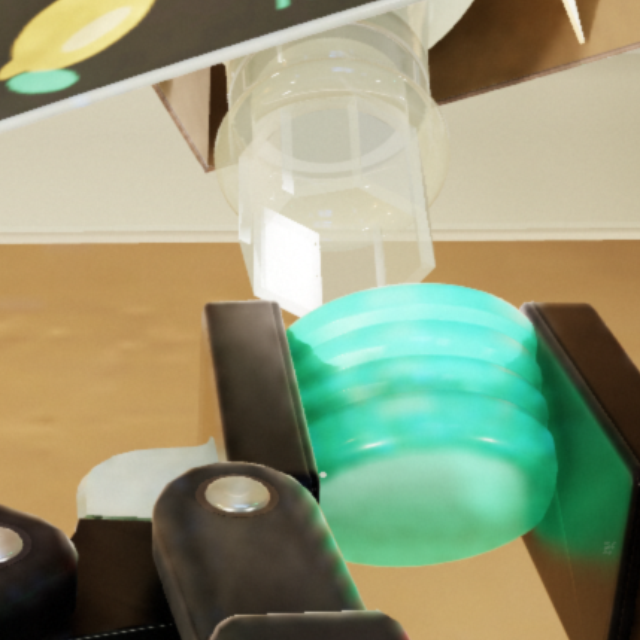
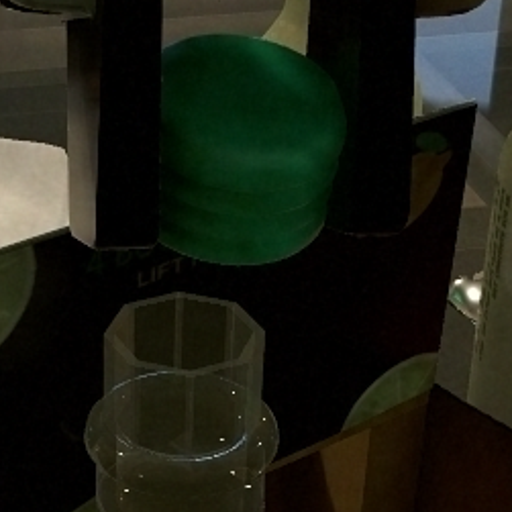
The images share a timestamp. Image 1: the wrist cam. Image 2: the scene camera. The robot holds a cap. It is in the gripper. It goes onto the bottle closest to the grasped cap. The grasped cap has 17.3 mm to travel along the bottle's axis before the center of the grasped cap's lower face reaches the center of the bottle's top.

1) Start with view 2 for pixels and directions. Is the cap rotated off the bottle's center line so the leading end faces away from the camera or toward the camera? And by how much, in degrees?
Away, 11.6°
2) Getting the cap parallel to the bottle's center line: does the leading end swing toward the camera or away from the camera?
Toward
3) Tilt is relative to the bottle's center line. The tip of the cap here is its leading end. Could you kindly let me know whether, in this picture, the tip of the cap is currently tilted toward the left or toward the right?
The tip is tilted toward the left.
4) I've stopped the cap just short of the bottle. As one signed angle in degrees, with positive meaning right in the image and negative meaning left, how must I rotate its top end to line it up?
-6.7°
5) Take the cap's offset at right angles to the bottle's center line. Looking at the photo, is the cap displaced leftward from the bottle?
No
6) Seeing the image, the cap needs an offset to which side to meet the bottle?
The left
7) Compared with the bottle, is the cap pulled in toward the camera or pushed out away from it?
Pushed out
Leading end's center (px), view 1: [400, 354]
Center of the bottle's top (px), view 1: [337, 253]
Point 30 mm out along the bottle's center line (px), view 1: [350, 471]
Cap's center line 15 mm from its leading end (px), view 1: [417, 494]
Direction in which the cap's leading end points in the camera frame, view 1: [-0.03, -0.85, 0.53]
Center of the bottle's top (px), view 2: [184, 332]
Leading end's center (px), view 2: [223, 200]
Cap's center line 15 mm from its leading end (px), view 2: [242, 103]
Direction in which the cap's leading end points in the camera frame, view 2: [-0.17, 0.71, 0.69]
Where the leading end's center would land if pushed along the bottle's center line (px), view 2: [218, 318]
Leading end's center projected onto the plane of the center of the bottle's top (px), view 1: [389, 235]
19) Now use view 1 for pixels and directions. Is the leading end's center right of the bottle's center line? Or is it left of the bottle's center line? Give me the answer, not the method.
Right
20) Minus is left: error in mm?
5.4 mm
